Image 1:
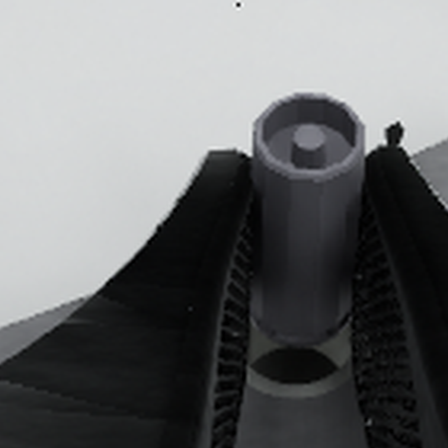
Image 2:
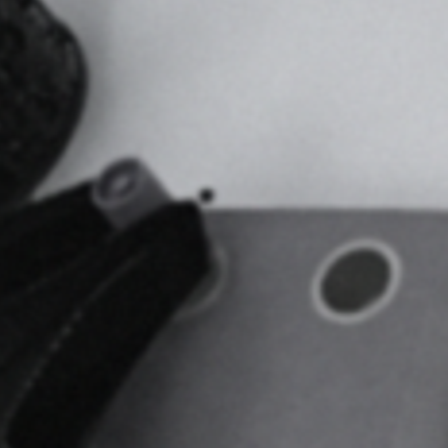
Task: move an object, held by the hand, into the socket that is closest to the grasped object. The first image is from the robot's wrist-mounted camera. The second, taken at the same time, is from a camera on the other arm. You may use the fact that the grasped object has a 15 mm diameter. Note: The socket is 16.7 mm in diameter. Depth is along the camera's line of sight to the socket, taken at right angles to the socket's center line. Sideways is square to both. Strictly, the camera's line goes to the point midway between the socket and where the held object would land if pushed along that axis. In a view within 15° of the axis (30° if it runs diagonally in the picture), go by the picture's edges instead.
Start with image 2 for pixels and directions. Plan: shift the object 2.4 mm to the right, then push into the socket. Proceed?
Not yet. That move goes the wrong way. Shift the object 2.4 mm to the left. Then slide it straight in.
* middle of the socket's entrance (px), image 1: (295,331)
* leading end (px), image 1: (300,300)
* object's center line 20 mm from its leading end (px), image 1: (304,218)
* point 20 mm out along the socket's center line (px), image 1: (297,259)
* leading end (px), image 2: (186,262)
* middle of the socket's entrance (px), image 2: (187,278)
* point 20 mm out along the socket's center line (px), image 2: (149,238)
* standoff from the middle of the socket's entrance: 5.0 mm
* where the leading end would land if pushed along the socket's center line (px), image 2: (195,272)
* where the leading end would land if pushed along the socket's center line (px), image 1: (299,317)
